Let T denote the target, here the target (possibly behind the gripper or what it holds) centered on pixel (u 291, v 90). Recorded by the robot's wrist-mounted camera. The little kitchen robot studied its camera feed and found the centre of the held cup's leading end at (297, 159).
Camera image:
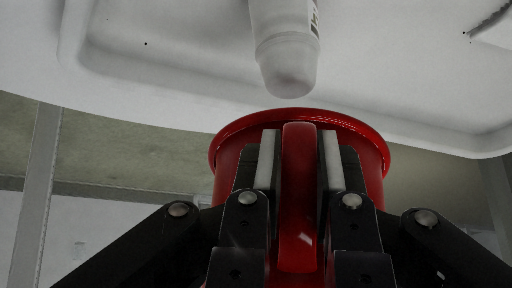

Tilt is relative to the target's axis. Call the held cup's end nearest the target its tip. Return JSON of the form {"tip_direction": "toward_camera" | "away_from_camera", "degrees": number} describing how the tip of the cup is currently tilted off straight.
{"tip_direction": "away_from_camera", "degrees": 11.4}

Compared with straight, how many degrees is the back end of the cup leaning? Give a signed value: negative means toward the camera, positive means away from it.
-11.4°

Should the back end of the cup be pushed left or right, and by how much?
Right, 4.6°
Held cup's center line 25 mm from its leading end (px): (296, 203)
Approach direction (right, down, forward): [-0.04, -0.92, 0.39]
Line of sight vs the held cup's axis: 58.0°
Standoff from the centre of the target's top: 40.9 mm
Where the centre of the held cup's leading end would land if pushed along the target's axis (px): (291, 90)
